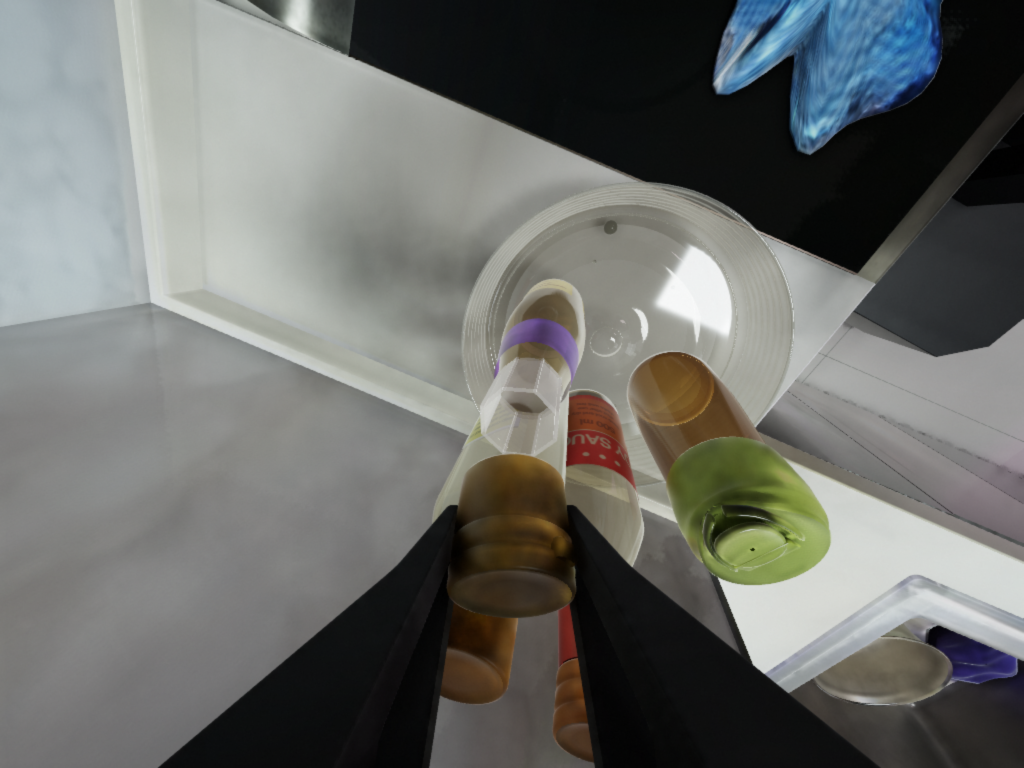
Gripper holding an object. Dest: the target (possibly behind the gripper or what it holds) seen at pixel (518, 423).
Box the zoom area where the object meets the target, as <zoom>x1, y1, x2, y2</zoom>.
<zoom>360, 360, 670, 670</zoom>
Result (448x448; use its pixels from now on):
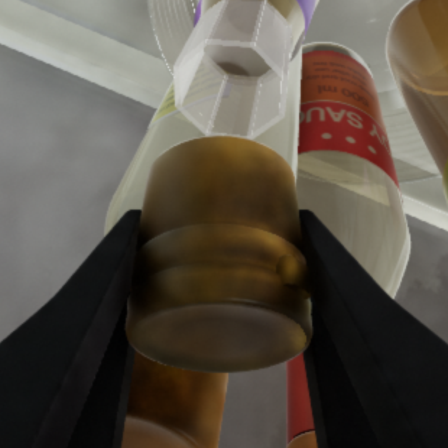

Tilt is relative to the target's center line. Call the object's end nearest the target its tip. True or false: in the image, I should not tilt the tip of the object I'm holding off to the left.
True

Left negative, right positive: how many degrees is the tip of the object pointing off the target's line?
-11°

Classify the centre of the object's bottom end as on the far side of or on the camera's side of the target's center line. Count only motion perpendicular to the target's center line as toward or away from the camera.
Far side

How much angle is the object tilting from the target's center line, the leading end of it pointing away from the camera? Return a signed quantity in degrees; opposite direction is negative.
-12

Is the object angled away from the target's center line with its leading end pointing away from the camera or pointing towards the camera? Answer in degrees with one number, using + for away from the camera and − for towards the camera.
-12
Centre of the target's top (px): (229, 92)
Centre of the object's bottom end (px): (220, 182)
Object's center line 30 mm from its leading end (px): (218, 323)
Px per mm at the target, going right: 4.3
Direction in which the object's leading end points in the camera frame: [0.01, -0.61, 0.79]
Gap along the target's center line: 10 mm
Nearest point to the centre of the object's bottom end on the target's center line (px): (221, 116)
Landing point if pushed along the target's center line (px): (227, 154)
